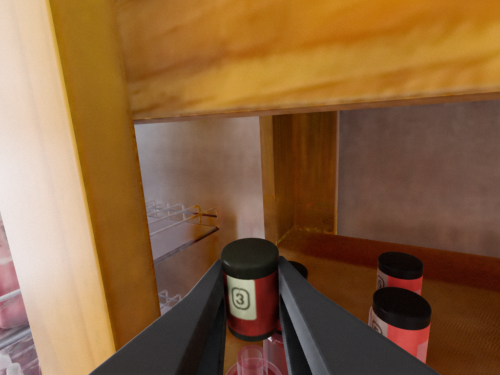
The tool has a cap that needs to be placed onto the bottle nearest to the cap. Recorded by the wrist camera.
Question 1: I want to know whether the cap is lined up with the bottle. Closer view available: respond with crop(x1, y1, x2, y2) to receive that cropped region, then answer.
crop(160, 170, 360, 370)
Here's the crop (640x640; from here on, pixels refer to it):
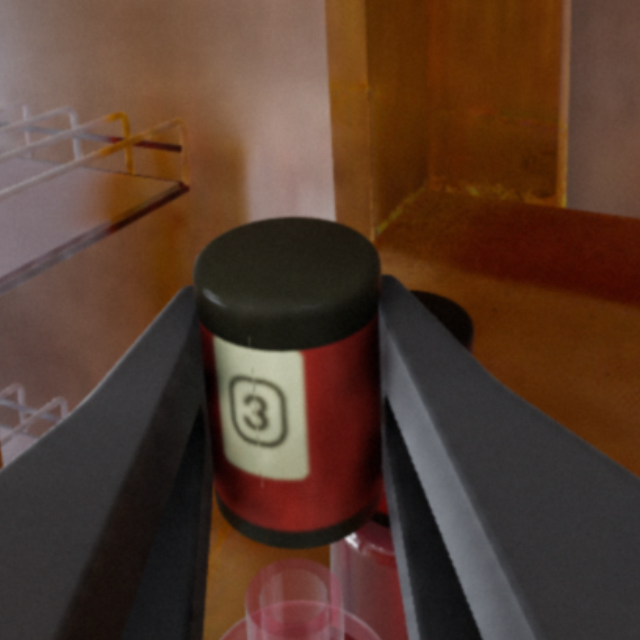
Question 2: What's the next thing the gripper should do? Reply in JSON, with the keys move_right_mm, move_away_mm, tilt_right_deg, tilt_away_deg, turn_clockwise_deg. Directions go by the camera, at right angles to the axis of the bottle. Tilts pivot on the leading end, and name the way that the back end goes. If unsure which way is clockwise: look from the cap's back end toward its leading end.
{"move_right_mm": -1.5, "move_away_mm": 1.5, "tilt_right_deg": 0, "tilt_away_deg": 3, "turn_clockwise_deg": 0}
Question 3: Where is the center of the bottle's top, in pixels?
[293, 595]
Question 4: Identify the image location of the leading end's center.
[299, 480]
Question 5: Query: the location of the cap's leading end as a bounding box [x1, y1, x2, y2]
[214, 423, 384, 548]
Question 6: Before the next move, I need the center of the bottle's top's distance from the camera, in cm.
13.8 cm
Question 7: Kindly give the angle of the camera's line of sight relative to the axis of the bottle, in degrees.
45.8
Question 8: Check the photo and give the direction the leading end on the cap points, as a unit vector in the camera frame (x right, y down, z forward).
[0.05, 0.96, 0.27]
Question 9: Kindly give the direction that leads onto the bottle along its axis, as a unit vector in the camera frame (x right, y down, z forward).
[0.05, 0.97, 0.22]
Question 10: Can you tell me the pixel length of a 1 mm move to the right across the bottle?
7.5
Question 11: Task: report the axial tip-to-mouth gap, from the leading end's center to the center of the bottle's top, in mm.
18.9
